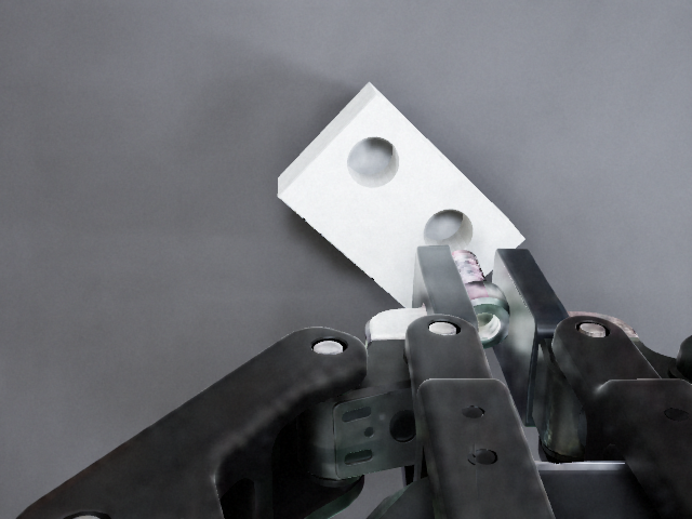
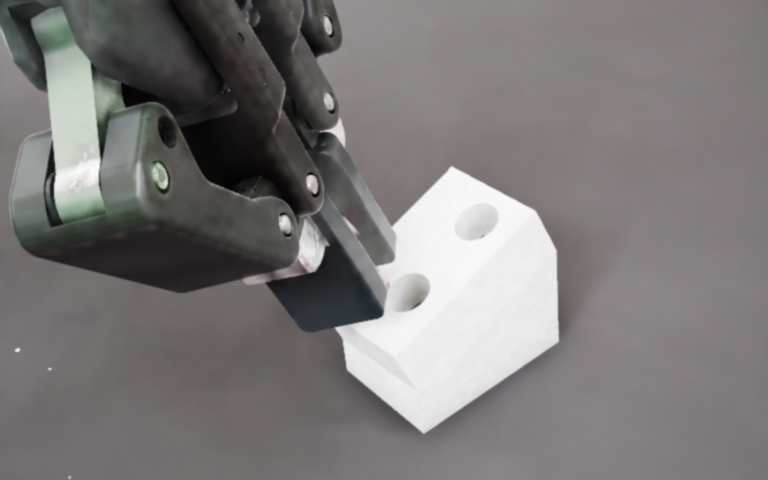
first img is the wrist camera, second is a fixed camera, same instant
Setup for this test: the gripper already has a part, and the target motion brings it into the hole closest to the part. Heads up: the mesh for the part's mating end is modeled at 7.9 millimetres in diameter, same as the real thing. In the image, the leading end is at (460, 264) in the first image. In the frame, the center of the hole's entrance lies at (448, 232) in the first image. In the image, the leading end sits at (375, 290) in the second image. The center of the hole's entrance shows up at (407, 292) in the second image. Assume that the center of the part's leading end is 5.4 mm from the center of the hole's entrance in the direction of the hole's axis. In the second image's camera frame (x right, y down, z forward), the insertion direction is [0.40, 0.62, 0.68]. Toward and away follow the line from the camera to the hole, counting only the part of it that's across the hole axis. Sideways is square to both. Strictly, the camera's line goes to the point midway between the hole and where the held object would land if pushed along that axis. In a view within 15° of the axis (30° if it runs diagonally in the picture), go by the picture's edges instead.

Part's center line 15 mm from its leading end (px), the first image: (474, 302)
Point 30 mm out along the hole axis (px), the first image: (479, 286)
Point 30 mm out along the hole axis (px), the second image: (354, 212)
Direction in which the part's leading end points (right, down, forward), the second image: [0.54, 0.59, 0.61]
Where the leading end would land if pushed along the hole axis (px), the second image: (384, 303)
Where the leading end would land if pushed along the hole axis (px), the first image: (455, 255)
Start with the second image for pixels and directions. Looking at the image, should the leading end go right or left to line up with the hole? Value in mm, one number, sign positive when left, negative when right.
-6
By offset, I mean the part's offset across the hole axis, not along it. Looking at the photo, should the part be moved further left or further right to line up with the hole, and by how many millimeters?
Further right, 6 mm
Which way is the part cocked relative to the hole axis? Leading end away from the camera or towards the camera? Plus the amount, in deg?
5° towards
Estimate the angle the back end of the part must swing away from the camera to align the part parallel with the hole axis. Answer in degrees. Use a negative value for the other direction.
-5
